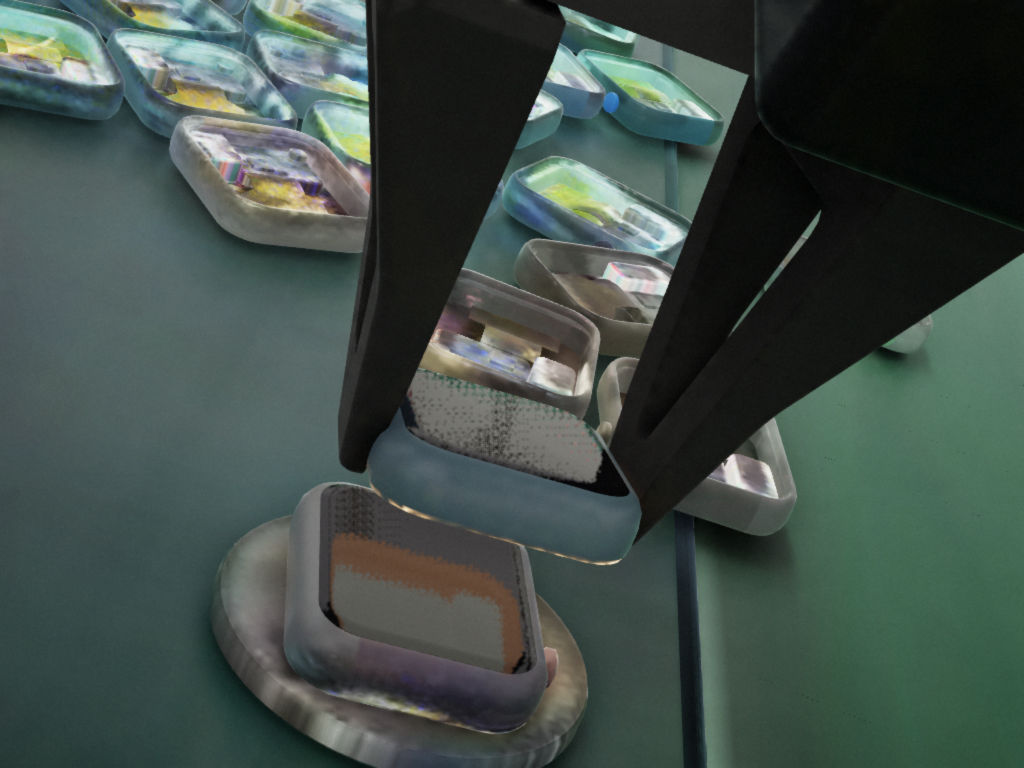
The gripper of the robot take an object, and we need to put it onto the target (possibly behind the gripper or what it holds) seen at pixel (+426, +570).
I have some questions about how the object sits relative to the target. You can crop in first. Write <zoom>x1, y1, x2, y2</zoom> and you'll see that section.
<zoom>200, 198, 770, 768</zoom>
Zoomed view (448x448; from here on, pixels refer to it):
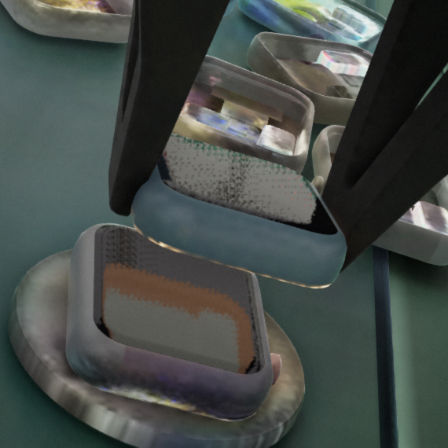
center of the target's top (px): (178, 293)
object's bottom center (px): (223, 226)
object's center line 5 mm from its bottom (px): (232, 201)
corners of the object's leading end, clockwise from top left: (118, 163), (297, 214), (343, 298), (133, 241)
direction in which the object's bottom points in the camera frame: [-0.32, 0.92, 0.22]
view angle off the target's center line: 59°
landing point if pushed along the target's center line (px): (194, 295)
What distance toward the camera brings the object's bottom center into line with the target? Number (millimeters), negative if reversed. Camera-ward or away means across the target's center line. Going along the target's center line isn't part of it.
+1.6
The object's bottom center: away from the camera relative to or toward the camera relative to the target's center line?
away
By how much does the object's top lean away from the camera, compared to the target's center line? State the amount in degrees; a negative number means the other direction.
+12
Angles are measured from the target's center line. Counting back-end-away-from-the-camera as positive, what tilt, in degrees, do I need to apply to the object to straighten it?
-12 degrees
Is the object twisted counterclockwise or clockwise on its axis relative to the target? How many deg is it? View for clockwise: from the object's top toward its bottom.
clockwise, 1°
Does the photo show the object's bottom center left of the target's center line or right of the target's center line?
right
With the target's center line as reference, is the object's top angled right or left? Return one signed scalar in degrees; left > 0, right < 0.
+3
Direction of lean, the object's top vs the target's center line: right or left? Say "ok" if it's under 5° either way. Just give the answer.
ok
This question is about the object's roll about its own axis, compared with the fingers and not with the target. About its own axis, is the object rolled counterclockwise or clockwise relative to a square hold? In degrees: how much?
clockwise, 1°
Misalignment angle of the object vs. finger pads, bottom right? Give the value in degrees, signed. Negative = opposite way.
+1
